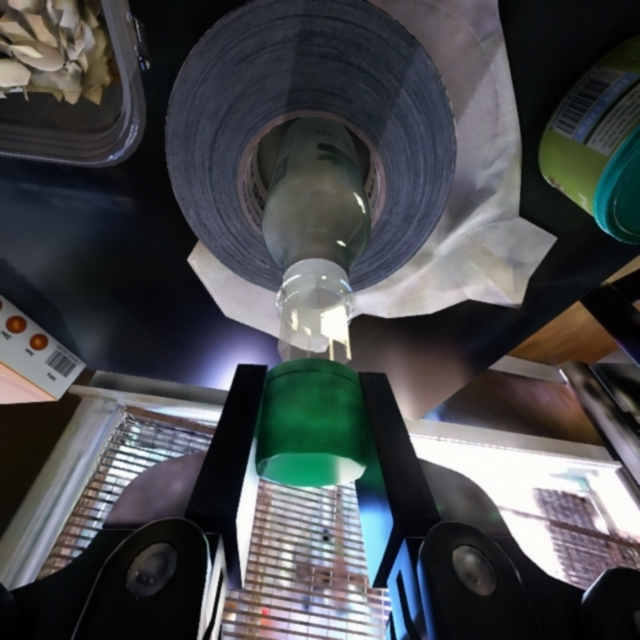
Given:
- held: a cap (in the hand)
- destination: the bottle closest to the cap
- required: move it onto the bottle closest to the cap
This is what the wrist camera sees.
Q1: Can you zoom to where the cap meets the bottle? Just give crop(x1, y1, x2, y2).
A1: crop(190, 290, 400, 500)
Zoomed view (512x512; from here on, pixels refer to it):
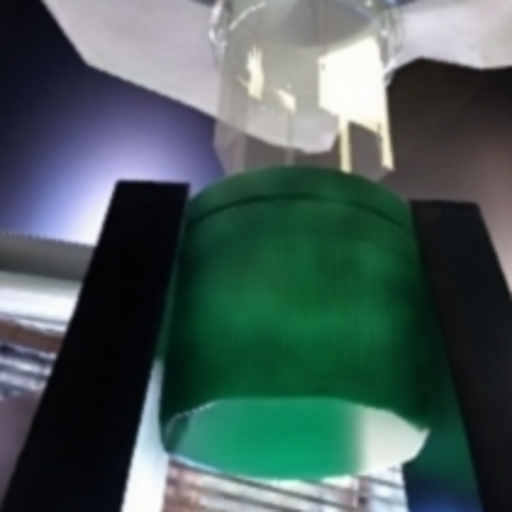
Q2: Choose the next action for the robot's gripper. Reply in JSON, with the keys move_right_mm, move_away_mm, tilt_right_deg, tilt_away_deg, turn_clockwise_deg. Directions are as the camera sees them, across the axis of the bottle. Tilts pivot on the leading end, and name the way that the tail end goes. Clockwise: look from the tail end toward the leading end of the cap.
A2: {"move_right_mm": 0.7, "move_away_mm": -0.7, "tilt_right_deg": 0, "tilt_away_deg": 1, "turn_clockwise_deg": 0}
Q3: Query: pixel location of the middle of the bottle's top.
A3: [304, 157]
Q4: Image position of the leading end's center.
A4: [297, 234]
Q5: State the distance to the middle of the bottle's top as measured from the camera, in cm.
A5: 8.4 cm
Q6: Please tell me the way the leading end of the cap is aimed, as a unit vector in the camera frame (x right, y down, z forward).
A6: [0.00, -0.72, 0.69]
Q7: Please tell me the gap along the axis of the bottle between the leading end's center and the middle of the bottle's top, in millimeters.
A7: 10 mm
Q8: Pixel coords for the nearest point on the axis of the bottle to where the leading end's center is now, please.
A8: [303, 231]
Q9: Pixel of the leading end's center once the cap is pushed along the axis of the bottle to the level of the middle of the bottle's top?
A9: [298, 161]
